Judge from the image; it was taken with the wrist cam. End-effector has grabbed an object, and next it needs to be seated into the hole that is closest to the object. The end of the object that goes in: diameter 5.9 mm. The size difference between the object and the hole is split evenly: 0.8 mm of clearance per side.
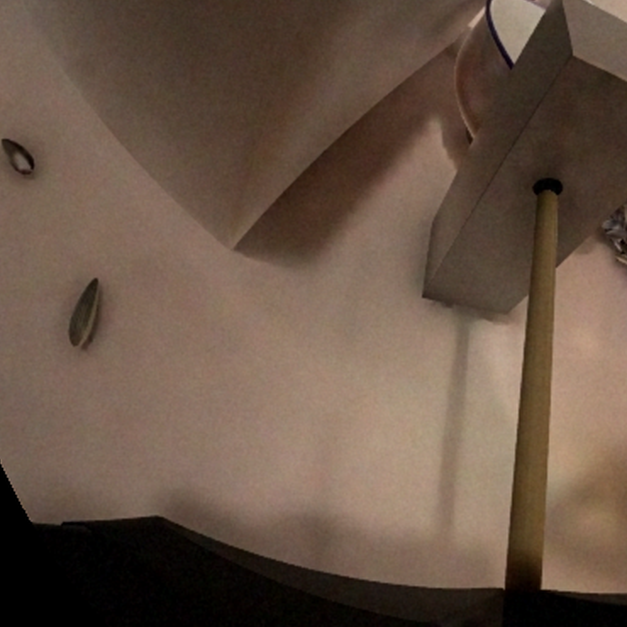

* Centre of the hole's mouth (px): [548, 188]
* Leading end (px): [547, 194]
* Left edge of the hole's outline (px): [534, 189]
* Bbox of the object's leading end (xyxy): [537, 187, 557, 200]
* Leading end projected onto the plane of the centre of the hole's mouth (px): [547, 189]

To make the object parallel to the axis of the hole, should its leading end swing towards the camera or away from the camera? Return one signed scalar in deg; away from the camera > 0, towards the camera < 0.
1

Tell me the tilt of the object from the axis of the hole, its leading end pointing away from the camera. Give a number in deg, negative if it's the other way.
-1

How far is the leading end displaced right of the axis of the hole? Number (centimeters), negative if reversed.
0.0

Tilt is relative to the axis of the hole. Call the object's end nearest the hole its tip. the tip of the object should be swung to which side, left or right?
left

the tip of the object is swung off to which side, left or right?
right
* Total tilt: 5°
